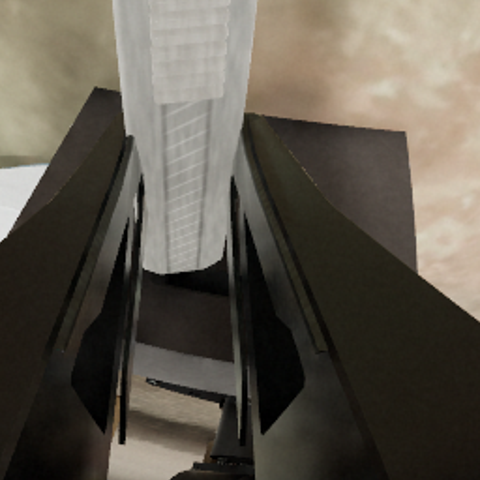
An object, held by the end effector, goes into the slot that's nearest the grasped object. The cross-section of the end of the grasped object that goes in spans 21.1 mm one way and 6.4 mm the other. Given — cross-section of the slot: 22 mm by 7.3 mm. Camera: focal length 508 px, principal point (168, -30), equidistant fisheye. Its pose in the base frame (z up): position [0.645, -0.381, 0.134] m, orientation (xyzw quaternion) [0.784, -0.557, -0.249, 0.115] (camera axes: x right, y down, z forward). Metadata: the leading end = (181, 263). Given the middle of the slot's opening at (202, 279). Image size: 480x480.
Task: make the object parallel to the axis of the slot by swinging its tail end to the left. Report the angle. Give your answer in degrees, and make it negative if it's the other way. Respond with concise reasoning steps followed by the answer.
Leading end at (181, 263)
50 mm back along its center line: (184, 156)
If it were straight, that would be at (181, 143)
The difference has a component of 3.2 px to the right
At about 5.08 px/mm, that's 3.2 / 5.08 = 0.6 mm
Its tail end leans asin(0.6 / 50) = 1° that way, so its leading end points to the left
Answer: 1
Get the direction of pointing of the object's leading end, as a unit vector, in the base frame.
[-0.97, -0.25, -0.06]
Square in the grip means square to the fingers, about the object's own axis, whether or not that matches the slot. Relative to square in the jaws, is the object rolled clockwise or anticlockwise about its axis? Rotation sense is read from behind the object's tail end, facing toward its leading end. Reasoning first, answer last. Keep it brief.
Across its leading end, its midline runs from (154, 266) to (208, 259)
Square in the fingers, that would run from (153, 262) to (208, 263)
So it's rolled about 9° anticlockwise
Answer: anticlockwise
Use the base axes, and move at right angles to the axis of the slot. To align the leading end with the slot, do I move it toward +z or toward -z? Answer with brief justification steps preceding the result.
Move to the right ≈ 5.8 mm, along [0.27, -0.94, -0.20]
Move away from the viewer ≈ -3.8 mm, along [-0.06, 0.19, -0.98]
z: 5.8 × -0.2 + -3.8 × -0.98 = 2.6 mm
Answer: +z
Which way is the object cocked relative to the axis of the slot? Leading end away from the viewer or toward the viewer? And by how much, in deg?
4 deg away
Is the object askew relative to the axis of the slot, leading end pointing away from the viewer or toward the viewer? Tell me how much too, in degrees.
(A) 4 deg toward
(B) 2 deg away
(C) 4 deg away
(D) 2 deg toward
C
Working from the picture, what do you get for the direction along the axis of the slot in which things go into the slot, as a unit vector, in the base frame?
[-0.96, -0.28, 0.00]
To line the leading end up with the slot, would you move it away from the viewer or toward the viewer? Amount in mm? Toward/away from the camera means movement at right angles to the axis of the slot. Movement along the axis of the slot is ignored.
3.8 mm toward
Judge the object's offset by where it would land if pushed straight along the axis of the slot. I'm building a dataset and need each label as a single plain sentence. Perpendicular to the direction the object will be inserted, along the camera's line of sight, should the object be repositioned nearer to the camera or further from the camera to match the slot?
It should be repositioned nearer to the camera.
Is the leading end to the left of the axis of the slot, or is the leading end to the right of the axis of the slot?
left
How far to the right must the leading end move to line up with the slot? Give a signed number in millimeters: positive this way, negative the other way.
5.8
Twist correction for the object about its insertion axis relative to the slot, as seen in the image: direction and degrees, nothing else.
clockwise 23°
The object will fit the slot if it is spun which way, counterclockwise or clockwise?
clockwise
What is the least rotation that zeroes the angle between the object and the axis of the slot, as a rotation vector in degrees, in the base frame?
[-1, 3, 1]
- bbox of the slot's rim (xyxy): [158, 260, 244, 298]
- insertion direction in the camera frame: [0.01, 0.88, 0.47]
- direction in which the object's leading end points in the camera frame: [0.01, 0.85, 0.53]
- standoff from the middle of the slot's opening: 2.5 mm
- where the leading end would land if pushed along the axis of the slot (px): (181, 267)
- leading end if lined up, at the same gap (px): (202, 275)
